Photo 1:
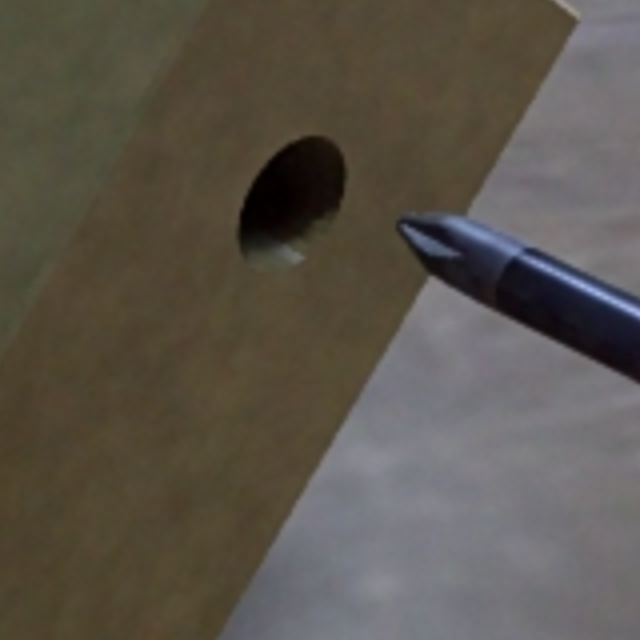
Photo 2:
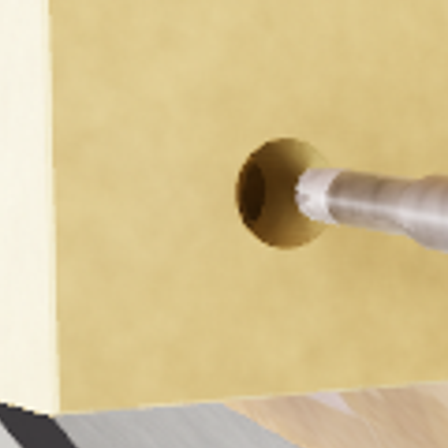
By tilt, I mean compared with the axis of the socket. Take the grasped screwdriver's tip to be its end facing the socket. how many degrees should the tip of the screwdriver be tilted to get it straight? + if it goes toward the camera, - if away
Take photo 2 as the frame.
+3°
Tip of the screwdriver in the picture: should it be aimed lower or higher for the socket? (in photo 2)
lower
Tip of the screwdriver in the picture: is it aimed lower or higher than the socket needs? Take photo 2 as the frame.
higher
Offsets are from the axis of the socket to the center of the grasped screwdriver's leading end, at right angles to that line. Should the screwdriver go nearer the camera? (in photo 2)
No
